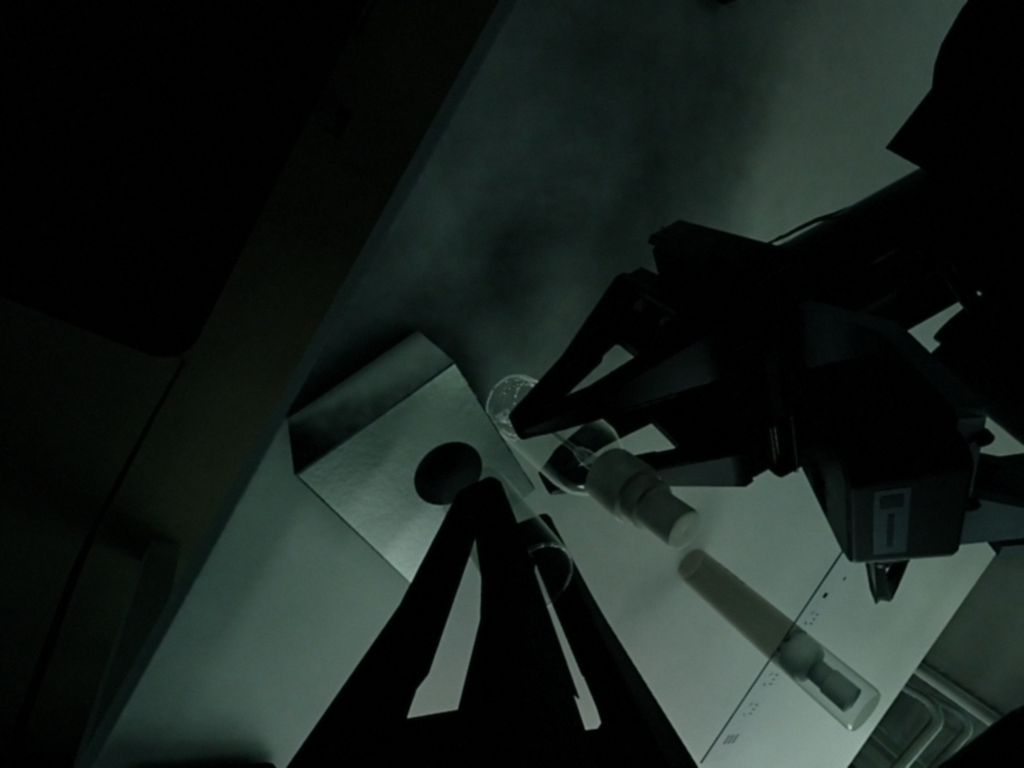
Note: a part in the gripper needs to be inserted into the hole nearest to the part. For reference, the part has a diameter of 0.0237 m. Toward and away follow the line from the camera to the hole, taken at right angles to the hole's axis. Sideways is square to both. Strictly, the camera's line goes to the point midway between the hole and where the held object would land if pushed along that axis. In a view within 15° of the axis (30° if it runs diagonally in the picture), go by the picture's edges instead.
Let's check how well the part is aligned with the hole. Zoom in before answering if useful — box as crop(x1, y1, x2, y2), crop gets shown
crop(380, 380, 560, 560)
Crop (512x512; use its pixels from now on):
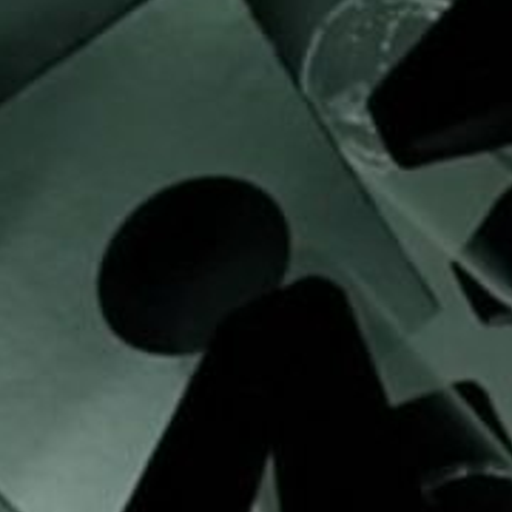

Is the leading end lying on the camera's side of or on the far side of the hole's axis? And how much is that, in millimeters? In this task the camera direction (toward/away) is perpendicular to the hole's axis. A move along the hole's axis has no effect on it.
camera's side, 3.1 mm

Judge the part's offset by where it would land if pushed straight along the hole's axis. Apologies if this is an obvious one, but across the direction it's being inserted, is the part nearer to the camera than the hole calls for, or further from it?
nearer

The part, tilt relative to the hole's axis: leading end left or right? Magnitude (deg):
0°

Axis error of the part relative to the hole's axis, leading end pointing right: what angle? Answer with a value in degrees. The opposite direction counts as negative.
0

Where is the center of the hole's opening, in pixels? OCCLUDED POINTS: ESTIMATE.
[197, 268]

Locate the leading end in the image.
[275, 338]

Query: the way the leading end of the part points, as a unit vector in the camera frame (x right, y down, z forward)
[-0.45, -0.32, 0.84]

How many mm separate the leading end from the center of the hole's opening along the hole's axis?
24.2 mm

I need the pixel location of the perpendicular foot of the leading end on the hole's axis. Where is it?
[267, 370]

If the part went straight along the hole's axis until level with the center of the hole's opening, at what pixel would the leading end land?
[204, 239]
